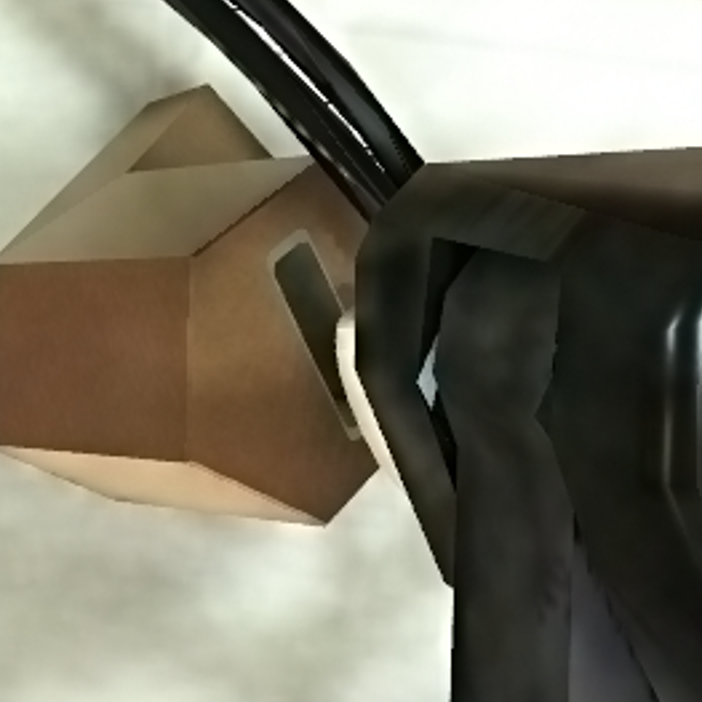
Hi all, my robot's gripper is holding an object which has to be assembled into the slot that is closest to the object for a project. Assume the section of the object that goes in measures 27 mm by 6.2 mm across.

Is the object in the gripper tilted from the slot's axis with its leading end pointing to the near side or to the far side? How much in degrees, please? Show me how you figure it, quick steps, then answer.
If it were straight, the object would be seen about 41° from end-on
It's seen about 49° from end-on
Its rear end leans 49 - 41 = 8° to the far side, so its leading end points to the near side
Answer: near side, 8°

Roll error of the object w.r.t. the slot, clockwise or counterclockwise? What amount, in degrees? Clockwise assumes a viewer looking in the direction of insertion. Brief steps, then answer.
Across its leading end, its midline runs from [335, 335] to [387, 464]
Matched to the slot, that would run from [332, 338] to [390, 461]
So it's rolled about 4° clockwise
Answer: clockwise, 4°

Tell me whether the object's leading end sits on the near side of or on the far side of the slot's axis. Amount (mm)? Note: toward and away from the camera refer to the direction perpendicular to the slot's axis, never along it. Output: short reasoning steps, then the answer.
Leading end at [361, 400], slot at [328, 335]
Gap along the axis ≈ 12.2 mm
Pushed straight in, it lands at [302, 397]
Its miss has a component of 16.9 px to the near side
Scale that way ≈ 5.64 px/mm
Offset = 16.9 / 5.64 = 3.0 mm
Answer: near side, 3.0 mm
